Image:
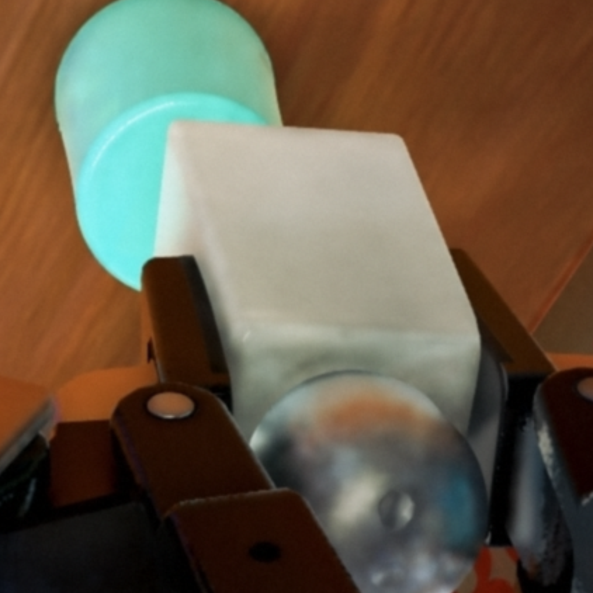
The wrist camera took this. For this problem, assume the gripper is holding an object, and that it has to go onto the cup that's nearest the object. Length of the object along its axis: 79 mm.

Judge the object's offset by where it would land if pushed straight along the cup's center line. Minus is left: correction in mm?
-11.5 mm
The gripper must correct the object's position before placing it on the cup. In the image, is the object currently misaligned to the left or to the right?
To the right
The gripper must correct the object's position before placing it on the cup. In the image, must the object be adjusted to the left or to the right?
To the left
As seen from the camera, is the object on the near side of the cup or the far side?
near
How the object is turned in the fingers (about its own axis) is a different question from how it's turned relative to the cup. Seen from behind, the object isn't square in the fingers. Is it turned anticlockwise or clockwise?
clockwise
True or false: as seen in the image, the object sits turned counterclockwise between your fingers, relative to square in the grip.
False
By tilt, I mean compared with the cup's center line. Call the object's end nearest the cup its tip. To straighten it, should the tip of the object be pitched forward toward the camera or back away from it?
The tip should be pitched back away from the camera.
